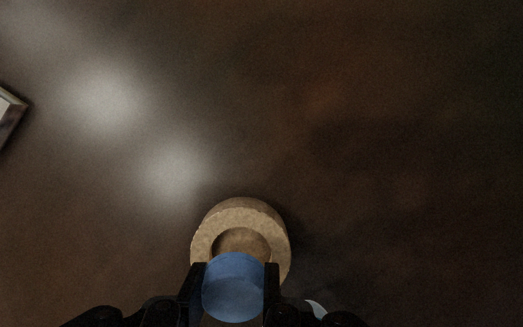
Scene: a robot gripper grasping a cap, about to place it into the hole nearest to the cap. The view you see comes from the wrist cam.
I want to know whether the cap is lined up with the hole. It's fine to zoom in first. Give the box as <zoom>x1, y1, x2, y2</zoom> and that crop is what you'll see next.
<zoom>170, 197, 300, 327</zoom>
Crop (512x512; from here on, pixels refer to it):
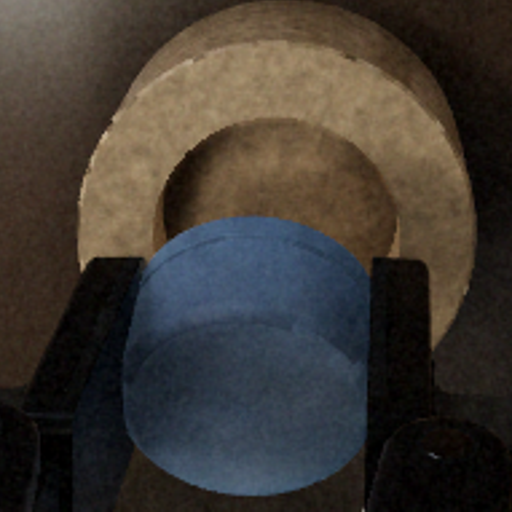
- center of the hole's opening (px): [276, 236]
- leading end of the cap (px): [257, 310]
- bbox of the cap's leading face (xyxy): [135, 213, 379, 399]
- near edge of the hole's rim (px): [294, 118]
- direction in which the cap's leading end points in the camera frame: [0.02, -0.42, 0.91]
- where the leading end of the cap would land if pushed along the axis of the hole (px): [271, 223]
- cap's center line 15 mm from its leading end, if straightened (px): [247, 372]
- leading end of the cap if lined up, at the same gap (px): [263, 325]
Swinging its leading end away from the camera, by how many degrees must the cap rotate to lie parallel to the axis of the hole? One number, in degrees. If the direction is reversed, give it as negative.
17
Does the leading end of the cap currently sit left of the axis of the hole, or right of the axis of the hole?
left
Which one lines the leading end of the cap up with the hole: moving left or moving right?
right
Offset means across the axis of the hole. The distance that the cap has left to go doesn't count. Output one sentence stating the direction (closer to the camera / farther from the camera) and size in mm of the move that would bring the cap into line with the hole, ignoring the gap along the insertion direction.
Move it 1.9 mm farther from the camera.
